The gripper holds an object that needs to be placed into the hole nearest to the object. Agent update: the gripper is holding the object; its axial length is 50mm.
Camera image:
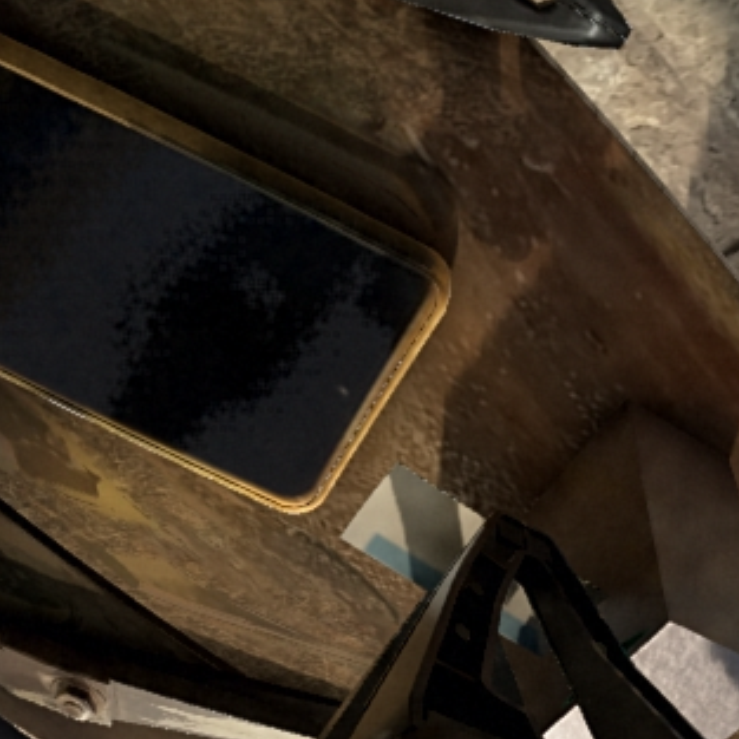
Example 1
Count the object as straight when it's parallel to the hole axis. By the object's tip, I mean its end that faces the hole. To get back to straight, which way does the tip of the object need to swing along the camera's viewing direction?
Away from the camera

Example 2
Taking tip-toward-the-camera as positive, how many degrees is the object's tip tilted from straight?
5 degrees

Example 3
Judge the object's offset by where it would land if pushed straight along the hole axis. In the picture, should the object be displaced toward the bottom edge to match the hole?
Yes

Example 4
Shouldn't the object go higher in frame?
No

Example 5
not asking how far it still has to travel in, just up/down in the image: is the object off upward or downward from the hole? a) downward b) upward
b

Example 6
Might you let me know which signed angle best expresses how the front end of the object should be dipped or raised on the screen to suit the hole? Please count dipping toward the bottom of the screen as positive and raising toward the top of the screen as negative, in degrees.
-6°

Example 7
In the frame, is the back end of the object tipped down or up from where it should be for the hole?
up

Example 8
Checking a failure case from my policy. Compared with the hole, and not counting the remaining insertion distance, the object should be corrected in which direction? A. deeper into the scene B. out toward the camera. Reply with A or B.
B
